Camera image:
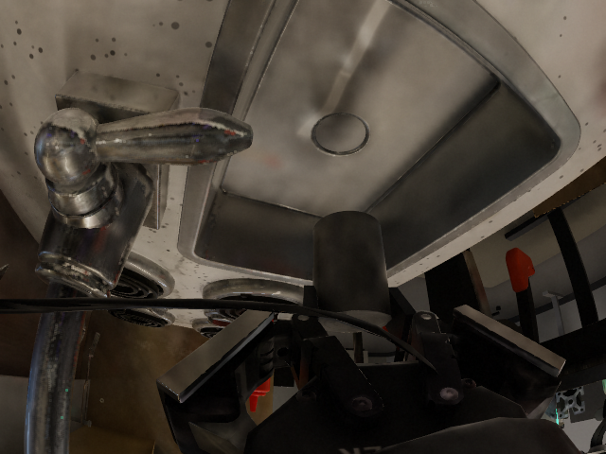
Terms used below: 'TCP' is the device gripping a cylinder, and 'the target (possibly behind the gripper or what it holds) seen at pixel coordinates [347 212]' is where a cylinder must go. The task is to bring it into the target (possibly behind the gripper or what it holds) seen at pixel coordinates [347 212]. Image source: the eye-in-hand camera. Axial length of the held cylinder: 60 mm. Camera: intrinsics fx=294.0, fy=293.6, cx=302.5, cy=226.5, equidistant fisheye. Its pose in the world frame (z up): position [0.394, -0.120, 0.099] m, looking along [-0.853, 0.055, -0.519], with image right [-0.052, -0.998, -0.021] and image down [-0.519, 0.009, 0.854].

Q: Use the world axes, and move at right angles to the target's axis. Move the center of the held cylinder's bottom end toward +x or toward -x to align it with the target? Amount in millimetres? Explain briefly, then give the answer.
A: Move to the right ≈ 1.1 mm, along [0.11, -0.99, 0.00]
Move further from the camera ≈ -18.9 mm, along [-0.99, -0.11, 0.00]
x: 1.1 × 0.11 + -18.9 × -0.99 = 18.8 mm
So: +x, 18.8 mm
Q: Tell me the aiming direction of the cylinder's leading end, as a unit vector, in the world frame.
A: [-0.06, 0.00, -1.00]
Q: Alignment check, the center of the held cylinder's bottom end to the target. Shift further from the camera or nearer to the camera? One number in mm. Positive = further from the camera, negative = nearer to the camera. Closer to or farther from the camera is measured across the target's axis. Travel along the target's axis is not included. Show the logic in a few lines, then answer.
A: Leading end at (347, 231), target at (347, 212)
Gap along the axis ≈ 1.7 mm
Pushed straight in, it lands at (346, 229)
Its miss has a component of 16.4 px further from the camera
Scale that way ≈ 0.87 px/mm
Offset = 16.4 / 0.87 = 18.9 mm
So: -18.9
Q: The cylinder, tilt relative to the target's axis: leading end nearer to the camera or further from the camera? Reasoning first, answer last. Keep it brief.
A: If it were straight, the cylinder would be seen about 60° from end-on
It's seen about 56° from end-on
Its back end leans 60 - 56 = 4° nearer to the camera, so its leading end points further from the camera
So: Further
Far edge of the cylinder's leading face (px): (348, 248)
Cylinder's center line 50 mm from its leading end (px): (351, 305)
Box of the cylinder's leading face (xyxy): [313, 210, 380, 248]
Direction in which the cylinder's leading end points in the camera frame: [0.03, -0.82, 0.57]
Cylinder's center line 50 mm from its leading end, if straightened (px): (350, 307)
